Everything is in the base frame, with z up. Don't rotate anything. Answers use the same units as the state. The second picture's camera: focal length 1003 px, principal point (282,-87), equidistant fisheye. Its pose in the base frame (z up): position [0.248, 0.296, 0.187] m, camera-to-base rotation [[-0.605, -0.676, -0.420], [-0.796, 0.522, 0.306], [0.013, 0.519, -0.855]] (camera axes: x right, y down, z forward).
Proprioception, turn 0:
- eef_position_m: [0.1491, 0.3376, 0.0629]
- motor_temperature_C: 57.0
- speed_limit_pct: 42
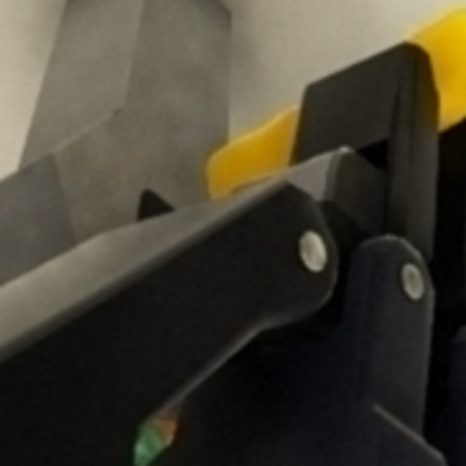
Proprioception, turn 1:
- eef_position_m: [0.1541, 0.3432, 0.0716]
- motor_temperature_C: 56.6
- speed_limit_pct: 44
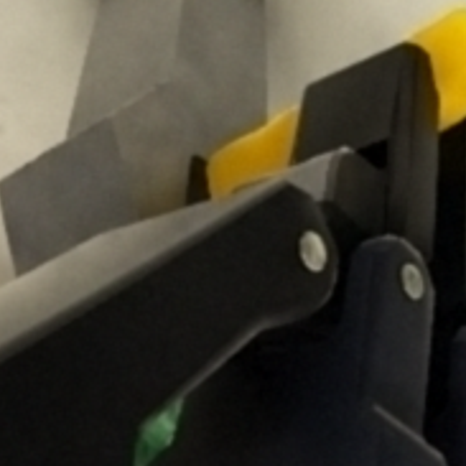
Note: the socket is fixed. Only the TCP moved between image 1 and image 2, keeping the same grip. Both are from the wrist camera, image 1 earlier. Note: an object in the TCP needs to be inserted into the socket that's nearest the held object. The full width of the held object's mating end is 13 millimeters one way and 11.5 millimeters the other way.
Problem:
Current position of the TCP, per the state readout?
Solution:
[0.1541, 0.3432, 0.0716]
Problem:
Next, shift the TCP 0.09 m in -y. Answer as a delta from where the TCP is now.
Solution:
[0.0000, -0.0900, 0.0000]
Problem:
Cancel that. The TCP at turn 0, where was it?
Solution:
[0.1491, 0.3376, 0.0629]
